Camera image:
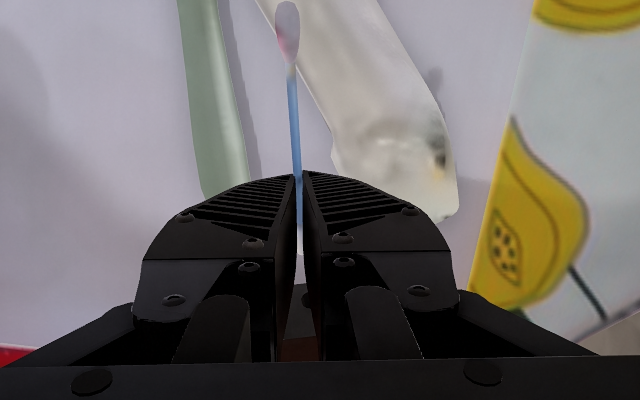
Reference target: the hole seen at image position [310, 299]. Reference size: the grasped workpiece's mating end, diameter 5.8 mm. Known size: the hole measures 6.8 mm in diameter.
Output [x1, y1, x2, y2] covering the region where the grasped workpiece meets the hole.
[230, 130, 420, 320]
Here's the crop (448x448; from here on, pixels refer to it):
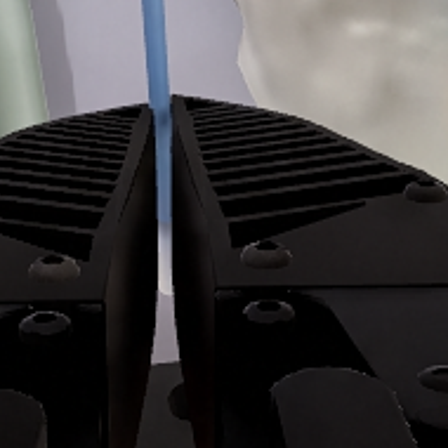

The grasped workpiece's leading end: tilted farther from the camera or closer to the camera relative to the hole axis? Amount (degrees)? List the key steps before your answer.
If it were straight, the grasped workpiece would be seen about 38° from end-on
It's seen about 43° from end-on
Its rear end leans 43 - 38 = 5° farther from the camera, so its leading end points closer to the camera
So: 5° closer

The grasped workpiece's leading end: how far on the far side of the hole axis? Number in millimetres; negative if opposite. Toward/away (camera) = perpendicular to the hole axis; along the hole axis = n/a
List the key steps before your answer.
Leading end at (172,289), hole at (190,400)
Gap along the axis ≈ 16.5 mm
Pushed straight in, it lands at (187,356)
Its miss has a component of 43.9 px farther from the camera
Scale that way ≈ 5.79 px/mm
Offset = 43.9 / 5.79 = 7.6 mm
So: 7.6

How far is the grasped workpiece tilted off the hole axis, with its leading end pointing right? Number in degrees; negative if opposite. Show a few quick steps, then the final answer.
Leading end at (172,289)
30 mm back along its center line: (160,120)
If it were straight, that would be at (137,137)
The difference has a component of 25.8 px right
At about 8.33 px/mm, that's 25.8 / 8.33 = 3.1 mm
Its rear end leans asin(3.1 / 30) = 6° that way, so its leading end points left
So: -6

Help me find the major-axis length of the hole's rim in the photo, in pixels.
47

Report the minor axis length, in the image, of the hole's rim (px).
40

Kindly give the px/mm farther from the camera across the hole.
6.0

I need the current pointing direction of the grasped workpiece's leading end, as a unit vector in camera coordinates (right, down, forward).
[0.03, 0.75, 0.66]

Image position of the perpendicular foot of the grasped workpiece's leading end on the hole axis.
(175,334)
